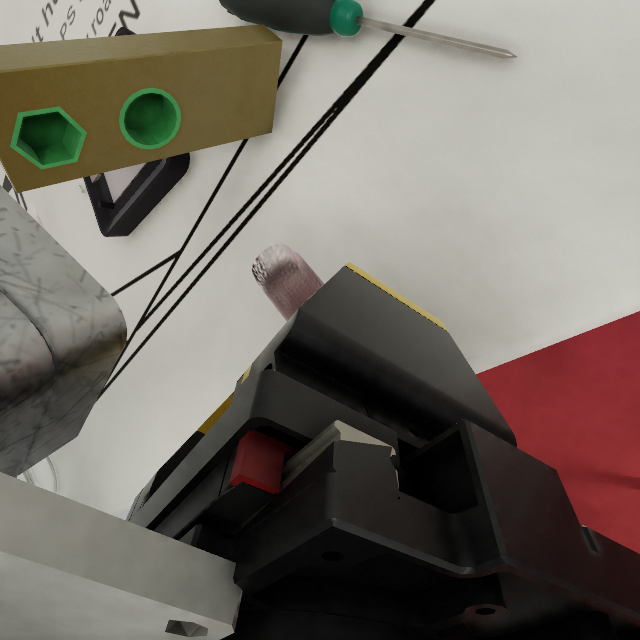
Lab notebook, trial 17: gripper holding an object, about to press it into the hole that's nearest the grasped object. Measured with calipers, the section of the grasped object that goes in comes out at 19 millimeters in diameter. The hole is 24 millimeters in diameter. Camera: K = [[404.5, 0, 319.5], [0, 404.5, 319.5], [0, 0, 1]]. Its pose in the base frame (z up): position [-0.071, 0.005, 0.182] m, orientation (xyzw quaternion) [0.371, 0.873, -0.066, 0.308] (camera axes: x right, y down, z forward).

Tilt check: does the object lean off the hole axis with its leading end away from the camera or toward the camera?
Toward
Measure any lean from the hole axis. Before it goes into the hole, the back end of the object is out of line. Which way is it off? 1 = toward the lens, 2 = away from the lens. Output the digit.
2
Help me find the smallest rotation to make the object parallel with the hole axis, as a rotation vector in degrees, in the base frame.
[6, 0, 5]
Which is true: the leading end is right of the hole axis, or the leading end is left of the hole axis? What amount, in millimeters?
0.0 mm
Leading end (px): [266, 255]
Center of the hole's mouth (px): [151, 120]
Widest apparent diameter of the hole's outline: 53 px
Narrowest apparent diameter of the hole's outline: 51 px
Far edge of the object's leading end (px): [272, 261]
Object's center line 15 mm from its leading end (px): [291, 285]
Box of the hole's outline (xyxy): [123, 92, 176, 145]
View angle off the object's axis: 66 degrees
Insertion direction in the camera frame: [-0.61, -0.72, 0.34]
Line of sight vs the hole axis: 37 degrees
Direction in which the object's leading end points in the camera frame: [-0.62, -0.75, 0.21]
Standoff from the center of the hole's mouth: 91.9 mm
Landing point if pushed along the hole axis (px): [151, 120]
